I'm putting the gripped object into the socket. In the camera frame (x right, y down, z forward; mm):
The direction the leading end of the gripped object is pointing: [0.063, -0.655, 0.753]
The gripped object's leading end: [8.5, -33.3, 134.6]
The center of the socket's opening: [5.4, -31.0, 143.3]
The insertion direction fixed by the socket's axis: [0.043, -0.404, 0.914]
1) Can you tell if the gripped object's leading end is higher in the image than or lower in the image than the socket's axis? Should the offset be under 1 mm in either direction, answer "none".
Higher
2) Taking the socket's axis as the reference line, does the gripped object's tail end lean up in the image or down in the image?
Down
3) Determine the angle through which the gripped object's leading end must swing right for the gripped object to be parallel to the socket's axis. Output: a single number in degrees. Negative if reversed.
-1
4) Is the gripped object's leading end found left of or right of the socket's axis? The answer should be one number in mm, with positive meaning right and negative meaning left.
3.4
